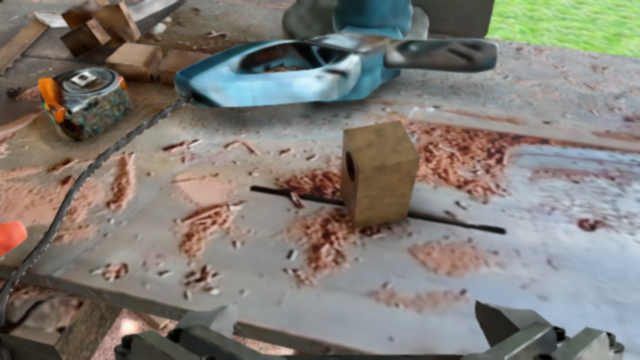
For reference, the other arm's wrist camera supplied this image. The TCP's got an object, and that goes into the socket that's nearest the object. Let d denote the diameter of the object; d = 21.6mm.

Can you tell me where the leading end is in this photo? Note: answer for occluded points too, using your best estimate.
(20, 229)

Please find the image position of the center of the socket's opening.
(350, 166)

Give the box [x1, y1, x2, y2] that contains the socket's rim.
[345, 151, 355, 182]

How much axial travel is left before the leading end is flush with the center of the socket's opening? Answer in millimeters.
235.6 mm

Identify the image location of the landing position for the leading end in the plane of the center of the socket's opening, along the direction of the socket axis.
(350, 167)

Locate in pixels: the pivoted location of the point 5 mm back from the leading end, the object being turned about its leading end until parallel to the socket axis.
(12, 231)

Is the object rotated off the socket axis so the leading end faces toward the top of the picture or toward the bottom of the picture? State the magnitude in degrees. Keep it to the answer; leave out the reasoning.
up, 14 degrees

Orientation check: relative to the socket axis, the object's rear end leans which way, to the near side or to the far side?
far side

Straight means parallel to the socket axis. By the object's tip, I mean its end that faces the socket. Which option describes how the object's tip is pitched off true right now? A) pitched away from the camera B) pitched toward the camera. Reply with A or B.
B

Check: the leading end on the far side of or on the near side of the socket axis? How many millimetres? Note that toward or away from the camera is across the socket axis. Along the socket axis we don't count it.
Can't tell exactly from this view: probably between 7.0 mm to the near side and 7.0 mm to the far side. I'd look again from closer, or from another side.
